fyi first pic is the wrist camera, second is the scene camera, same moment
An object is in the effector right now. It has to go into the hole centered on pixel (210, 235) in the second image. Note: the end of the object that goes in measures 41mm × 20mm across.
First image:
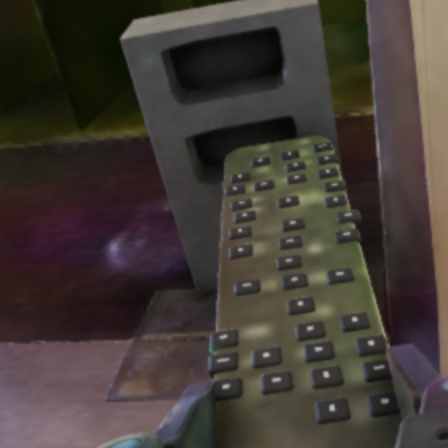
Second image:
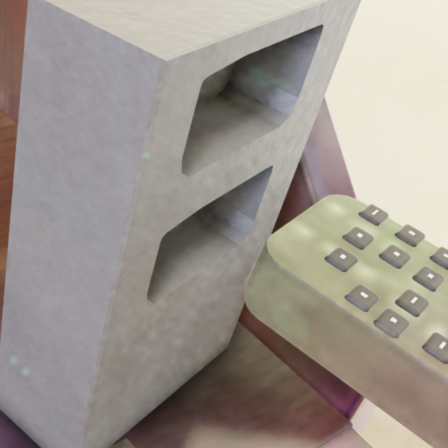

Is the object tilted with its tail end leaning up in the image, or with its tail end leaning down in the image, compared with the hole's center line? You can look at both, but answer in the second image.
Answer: down

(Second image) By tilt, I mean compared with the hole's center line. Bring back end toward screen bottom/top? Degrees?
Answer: Toward screen top, 3°

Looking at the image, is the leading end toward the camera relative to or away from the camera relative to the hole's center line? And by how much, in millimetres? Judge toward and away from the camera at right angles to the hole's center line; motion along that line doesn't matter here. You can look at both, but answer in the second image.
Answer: away, 11.9 mm

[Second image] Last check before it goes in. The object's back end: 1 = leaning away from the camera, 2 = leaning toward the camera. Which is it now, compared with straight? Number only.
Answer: 1
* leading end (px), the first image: [280, 160]
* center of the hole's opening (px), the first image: [244, 151]
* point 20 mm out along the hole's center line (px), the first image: [243, 173]
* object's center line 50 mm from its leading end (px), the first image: [288, 234]
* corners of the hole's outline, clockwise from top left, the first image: [183, 134], [293, 115], [302, 168], [197, 186]
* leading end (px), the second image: [284, 240]
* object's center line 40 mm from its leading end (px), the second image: [435, 340]
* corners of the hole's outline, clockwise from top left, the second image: [163, 231], [274, 163], [247, 238], [142, 312]
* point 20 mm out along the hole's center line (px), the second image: [281, 279]
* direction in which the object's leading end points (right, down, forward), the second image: [-0.70, -0.56, 0.44]
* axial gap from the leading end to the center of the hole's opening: 12.5 mm
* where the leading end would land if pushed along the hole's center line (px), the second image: [242, 215]
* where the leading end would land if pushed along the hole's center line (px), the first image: [278, 147]

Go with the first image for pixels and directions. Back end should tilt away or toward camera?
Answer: toward

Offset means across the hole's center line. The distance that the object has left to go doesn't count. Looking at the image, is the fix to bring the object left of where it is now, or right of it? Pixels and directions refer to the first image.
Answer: The fix is to bring it left.

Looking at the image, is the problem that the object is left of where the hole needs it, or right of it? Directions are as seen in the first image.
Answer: It's right of it.
